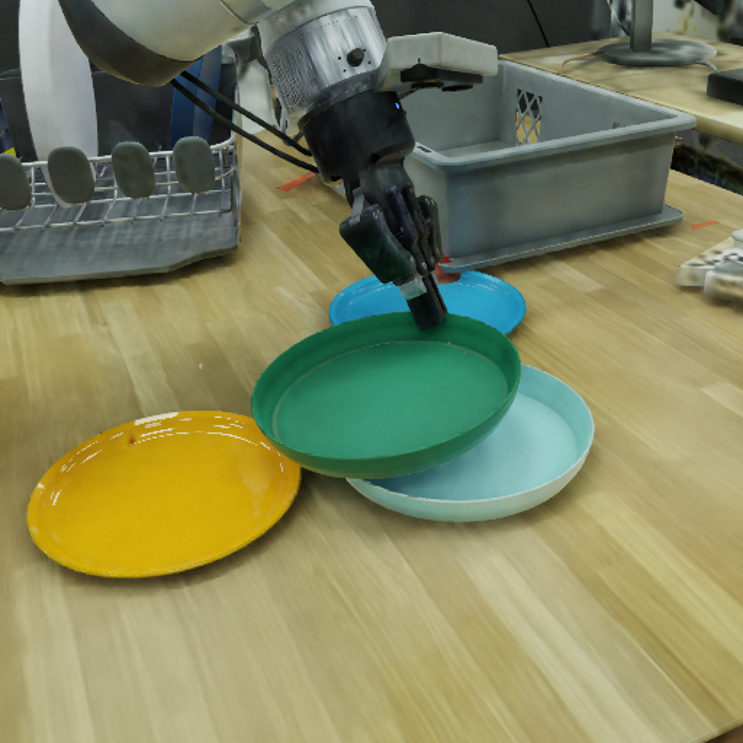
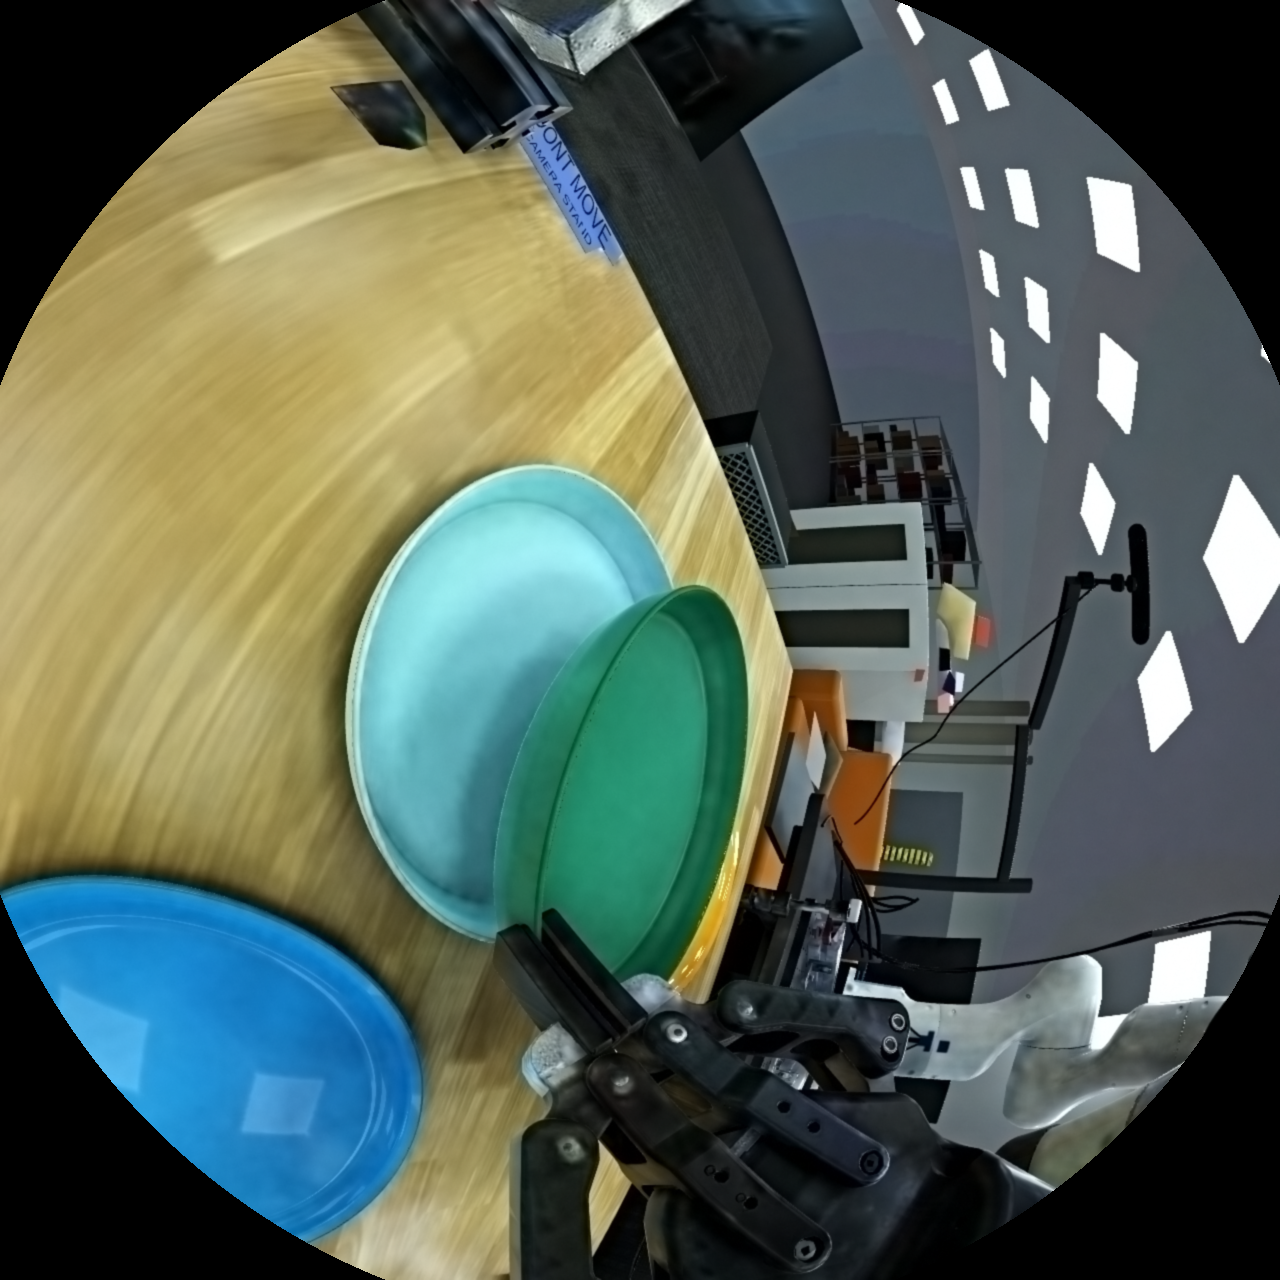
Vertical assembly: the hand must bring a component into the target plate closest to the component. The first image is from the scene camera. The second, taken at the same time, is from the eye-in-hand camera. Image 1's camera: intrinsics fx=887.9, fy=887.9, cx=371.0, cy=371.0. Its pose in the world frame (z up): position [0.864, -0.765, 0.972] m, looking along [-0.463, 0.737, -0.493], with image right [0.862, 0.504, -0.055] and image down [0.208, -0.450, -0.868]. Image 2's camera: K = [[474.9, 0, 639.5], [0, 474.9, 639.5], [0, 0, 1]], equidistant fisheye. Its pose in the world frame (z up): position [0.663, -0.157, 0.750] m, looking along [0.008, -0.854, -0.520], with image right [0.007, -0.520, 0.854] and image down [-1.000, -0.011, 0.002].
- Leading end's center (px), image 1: (389, 403)
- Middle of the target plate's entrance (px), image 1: (456, 418)
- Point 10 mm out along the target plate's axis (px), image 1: (456, 406)
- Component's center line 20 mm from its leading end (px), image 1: (384, 379)
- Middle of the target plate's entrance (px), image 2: (583, 711)
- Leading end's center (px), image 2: (632, 809)
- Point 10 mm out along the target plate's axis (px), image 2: (604, 714)
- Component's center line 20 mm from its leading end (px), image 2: (677, 821)
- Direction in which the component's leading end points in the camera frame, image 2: [-0.89, -0.09, 0.45]
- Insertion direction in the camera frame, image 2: [-0.85, 0.00, 0.52]
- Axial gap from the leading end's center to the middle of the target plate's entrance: 11.0 mm
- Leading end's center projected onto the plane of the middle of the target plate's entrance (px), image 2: (611, 805)
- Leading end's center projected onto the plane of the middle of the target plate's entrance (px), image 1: (389, 417)
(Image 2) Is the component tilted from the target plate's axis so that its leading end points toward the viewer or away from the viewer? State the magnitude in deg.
Toward, 6°
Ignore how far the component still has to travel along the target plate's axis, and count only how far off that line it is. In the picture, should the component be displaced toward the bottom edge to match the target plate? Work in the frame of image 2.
No
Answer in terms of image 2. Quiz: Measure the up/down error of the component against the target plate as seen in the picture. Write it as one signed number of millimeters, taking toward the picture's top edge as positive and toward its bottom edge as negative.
-35.3 mm
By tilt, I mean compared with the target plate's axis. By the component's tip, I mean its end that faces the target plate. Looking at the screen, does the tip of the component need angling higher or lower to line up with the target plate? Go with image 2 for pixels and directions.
Lower
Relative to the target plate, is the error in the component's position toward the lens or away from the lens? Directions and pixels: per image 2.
Away from the lens
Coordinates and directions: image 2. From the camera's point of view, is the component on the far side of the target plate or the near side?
The far side
